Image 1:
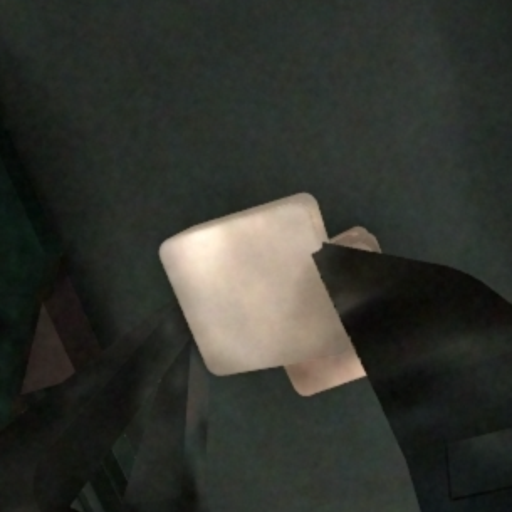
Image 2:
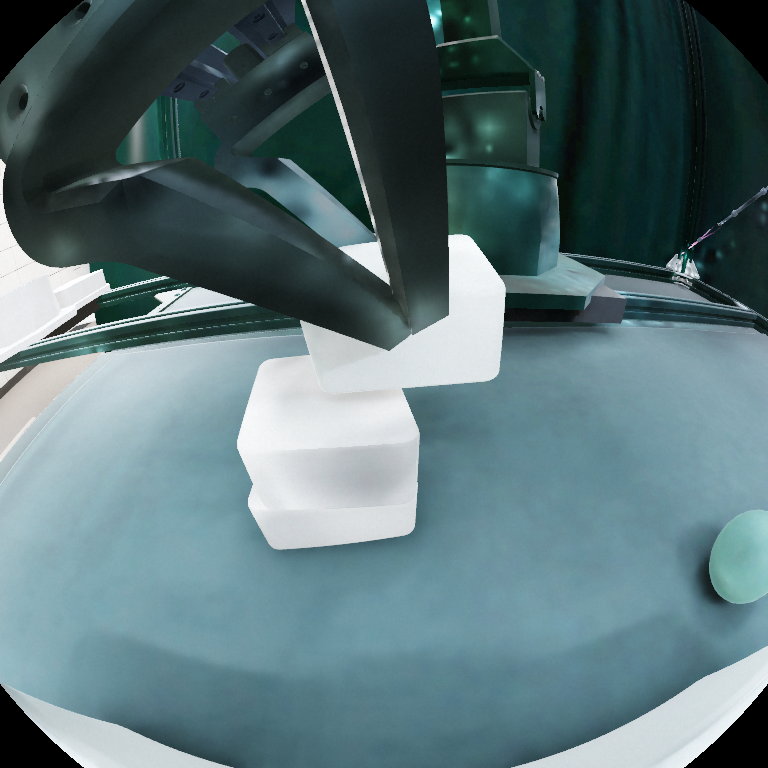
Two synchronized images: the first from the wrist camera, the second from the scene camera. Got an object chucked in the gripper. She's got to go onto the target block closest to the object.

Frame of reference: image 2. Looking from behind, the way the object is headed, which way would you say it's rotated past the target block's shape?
Clockwise.
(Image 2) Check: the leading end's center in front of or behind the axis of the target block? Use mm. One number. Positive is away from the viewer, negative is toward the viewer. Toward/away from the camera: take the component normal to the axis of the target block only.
9.6
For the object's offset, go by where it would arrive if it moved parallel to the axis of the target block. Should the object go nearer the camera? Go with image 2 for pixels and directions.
Yes
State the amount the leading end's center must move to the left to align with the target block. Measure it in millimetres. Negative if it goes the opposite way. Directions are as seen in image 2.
22.1
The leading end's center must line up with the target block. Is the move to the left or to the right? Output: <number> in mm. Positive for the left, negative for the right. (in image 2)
22.1
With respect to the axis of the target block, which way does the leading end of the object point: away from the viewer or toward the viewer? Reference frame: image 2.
away
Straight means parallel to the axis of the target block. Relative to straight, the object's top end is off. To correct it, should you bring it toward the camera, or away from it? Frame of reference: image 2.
away
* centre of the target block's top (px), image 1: [330, 325]
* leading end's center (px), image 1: [267, 275]
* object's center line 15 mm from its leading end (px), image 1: [258, 291]
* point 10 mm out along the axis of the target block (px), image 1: [324, 336]
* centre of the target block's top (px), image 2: [323, 389]
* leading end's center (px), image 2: [407, 339]
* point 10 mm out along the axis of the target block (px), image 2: [317, 353]
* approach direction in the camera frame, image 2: [0.04, 0.84, 0.55]
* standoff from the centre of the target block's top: 7.2 mm
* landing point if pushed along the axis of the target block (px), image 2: [407, 363]
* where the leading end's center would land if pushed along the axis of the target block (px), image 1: [274, 270]
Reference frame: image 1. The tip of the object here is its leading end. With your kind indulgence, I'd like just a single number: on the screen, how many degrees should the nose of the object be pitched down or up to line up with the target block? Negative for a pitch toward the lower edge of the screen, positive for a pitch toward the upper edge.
-3°
